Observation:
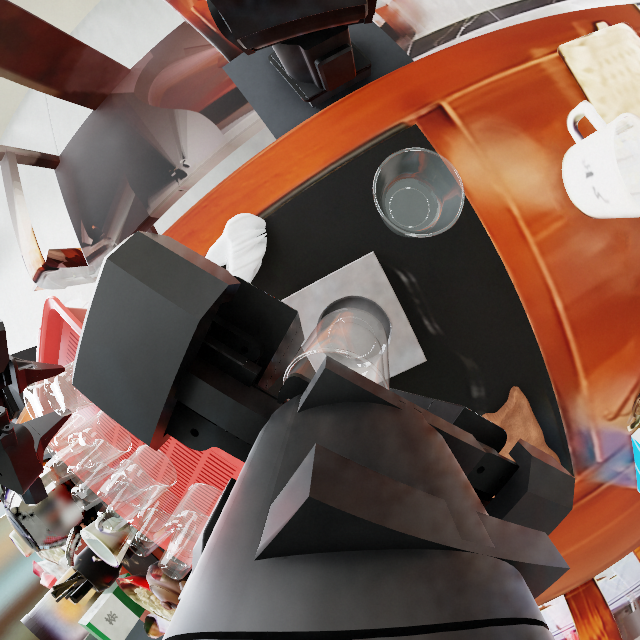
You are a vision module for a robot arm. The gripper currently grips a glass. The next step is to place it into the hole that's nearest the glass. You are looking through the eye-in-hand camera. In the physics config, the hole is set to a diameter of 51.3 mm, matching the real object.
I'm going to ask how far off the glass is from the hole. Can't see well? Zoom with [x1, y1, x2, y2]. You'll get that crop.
[290, 270, 420, 400]
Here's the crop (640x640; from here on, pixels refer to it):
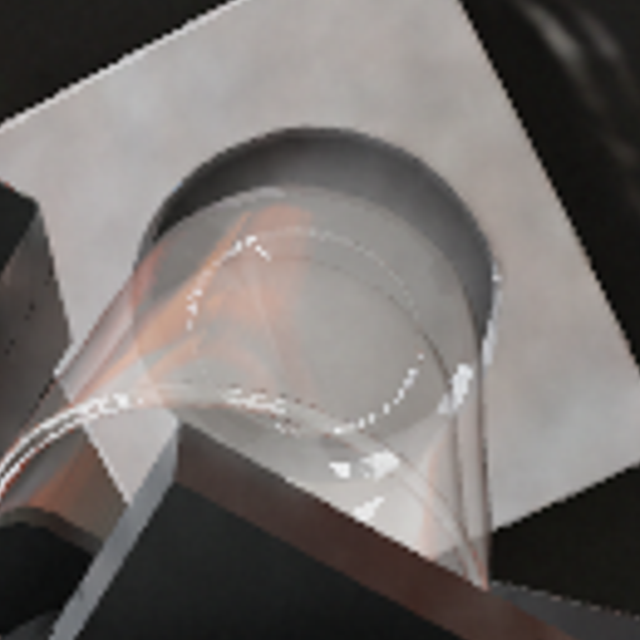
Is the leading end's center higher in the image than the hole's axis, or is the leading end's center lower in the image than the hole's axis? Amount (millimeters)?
1 mm lower
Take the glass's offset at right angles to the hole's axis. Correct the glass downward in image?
No
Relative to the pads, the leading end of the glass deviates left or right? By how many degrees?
0.0°
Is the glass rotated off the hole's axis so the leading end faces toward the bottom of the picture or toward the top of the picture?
Up
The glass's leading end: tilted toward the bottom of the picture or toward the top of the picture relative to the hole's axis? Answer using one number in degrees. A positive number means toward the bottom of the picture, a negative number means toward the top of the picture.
-15.9
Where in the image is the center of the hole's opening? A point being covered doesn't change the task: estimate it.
(314, 309)
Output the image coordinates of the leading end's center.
(304, 332)
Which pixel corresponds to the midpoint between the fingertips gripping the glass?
(267, 504)
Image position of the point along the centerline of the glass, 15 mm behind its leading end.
(286, 393)
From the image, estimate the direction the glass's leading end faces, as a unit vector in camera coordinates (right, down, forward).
[0.23, -0.46, 0.86]
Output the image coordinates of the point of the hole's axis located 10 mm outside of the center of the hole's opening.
(308, 327)
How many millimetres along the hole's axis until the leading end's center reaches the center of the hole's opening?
Can't tell exactly when looking along the axis: probably 0 to 23 mm. A look from the side would help.
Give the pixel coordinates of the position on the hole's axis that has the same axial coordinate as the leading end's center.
(309, 324)
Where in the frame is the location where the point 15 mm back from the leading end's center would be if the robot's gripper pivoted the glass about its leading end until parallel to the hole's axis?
(294, 363)
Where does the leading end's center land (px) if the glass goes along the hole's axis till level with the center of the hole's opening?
(309, 317)
